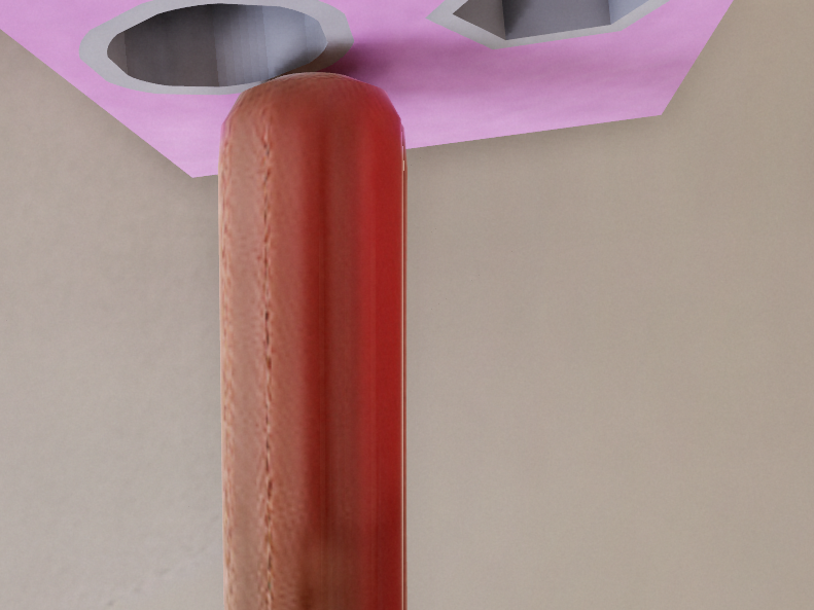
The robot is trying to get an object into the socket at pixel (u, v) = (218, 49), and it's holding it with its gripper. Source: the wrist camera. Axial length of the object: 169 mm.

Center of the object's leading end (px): (313, 77)
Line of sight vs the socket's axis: 69°
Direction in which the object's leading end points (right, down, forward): [-0.01, -1.00, -0.07]

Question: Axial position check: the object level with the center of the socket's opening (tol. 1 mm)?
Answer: Yes
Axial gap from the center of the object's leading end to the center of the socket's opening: 1 mm
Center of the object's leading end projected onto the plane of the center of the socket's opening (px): (312, 67)

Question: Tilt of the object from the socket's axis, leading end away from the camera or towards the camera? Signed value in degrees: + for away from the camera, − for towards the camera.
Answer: -6

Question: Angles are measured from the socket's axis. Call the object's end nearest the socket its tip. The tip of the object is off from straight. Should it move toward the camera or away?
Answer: away

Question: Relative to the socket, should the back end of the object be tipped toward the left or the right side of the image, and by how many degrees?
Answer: Toward the right side, 5 degrees

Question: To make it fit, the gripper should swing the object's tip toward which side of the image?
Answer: Left

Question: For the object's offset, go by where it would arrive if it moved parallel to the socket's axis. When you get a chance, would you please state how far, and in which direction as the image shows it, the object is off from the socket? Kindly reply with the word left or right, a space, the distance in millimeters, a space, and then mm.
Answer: right 8 mm

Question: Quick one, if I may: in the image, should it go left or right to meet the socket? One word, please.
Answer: left

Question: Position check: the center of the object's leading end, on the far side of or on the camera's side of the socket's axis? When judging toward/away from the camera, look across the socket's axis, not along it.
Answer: Far side

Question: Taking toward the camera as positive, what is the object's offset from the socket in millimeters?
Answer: -6 mm
